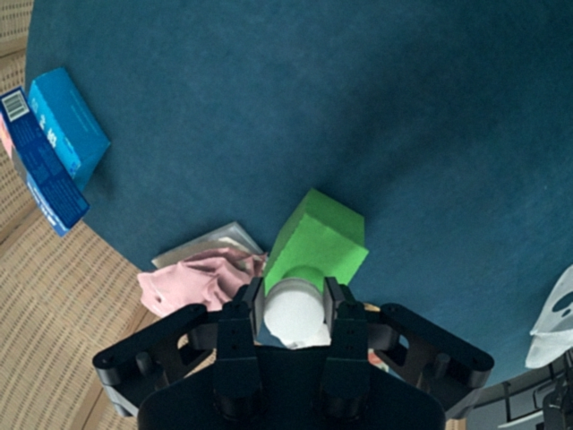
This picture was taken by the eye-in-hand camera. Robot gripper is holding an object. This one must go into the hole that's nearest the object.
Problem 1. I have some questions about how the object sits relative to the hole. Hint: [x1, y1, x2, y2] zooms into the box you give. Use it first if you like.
[190, 220, 330, 360]
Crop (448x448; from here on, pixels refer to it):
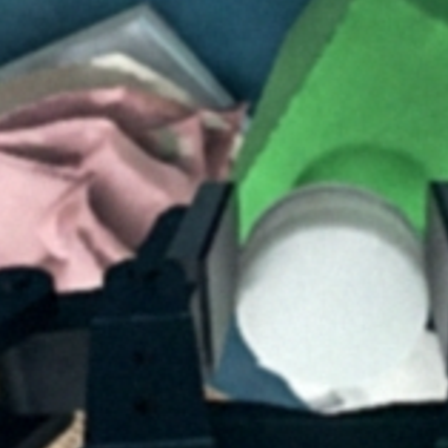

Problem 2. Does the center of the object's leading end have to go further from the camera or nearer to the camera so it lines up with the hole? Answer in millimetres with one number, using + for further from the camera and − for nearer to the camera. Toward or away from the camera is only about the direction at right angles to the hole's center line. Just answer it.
+2.4

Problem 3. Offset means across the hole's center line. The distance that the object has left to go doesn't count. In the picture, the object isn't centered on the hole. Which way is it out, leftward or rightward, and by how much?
Leftward, 7.5 mm
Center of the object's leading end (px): (332, 267)
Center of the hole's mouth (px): (364, 218)
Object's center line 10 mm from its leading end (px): (332, 289)
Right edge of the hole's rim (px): (444, 212)
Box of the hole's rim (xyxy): [283, 141, 443, 289]
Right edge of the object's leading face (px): (425, 261)
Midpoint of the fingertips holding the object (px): (331, 240)
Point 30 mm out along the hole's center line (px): (369, 273)
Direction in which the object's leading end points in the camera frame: [0.03, -0.09, 1.00]
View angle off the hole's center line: 22.7°
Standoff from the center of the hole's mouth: 31.4 mm
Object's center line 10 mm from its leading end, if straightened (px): (332, 290)
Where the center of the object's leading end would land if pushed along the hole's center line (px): (332, 210)
